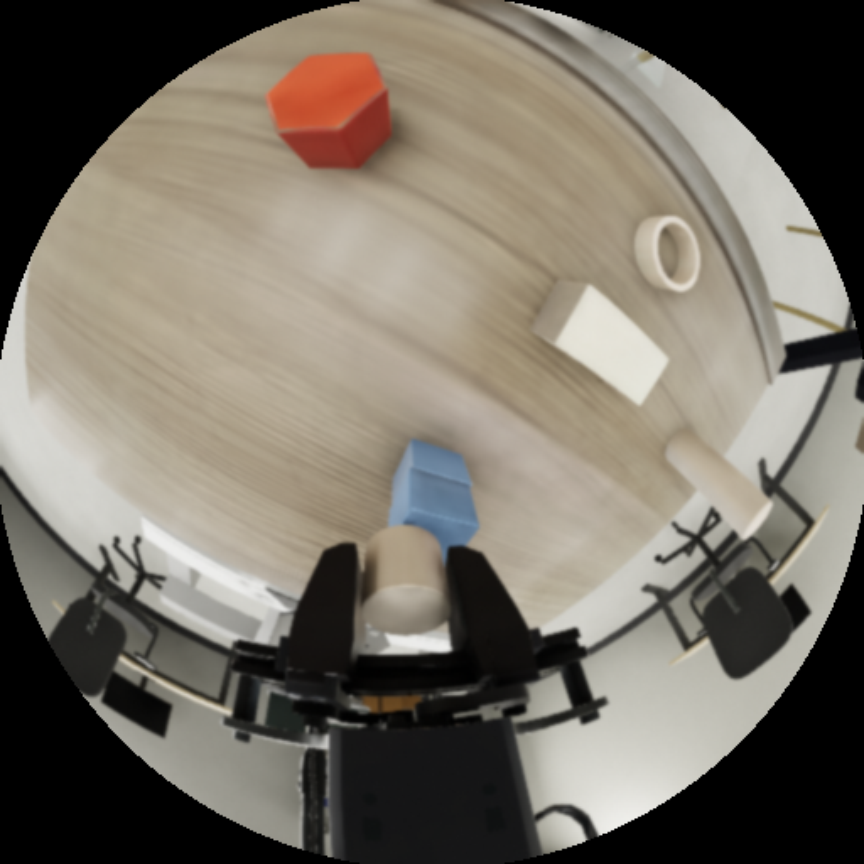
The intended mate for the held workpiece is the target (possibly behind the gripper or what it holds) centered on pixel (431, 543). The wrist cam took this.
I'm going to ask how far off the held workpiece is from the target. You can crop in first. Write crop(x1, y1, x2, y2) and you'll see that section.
crop(280, 440, 500, 660)
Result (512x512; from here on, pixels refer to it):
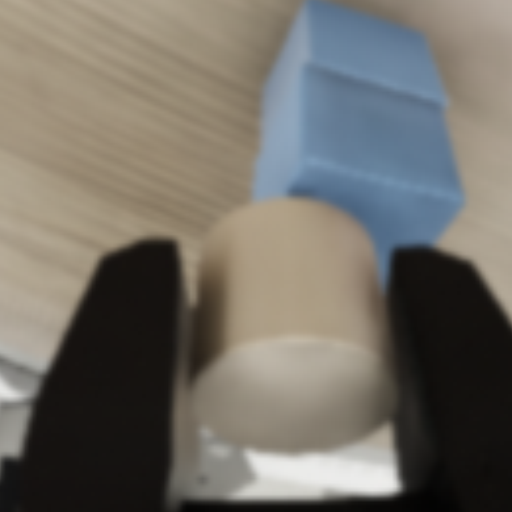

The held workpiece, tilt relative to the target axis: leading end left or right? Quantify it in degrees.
Left, 2°

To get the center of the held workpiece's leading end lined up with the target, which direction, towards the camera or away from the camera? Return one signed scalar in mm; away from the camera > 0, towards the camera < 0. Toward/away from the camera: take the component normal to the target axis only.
+1

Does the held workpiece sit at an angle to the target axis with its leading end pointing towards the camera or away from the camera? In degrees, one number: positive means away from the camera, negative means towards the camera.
+8

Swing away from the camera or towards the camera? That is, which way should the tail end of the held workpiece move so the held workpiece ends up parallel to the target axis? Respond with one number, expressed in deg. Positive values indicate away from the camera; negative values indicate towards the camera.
+8

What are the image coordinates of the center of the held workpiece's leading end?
[287, 261]

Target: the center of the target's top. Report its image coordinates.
[354, 239]

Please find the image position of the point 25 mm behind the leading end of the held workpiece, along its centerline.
[293, 381]

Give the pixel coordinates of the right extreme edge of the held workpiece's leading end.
[374, 255]

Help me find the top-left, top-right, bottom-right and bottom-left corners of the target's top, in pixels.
[302, 162], [470, 203], [395, 299], [244, 268]

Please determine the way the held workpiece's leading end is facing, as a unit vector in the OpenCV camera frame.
[-0.11, -0.36, 0.93]

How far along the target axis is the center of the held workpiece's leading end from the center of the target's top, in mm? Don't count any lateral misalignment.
5 mm

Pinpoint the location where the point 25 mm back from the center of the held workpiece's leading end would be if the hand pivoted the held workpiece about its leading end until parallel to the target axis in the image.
[289, 394]

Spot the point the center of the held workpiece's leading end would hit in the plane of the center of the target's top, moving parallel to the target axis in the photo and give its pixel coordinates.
[287, 240]
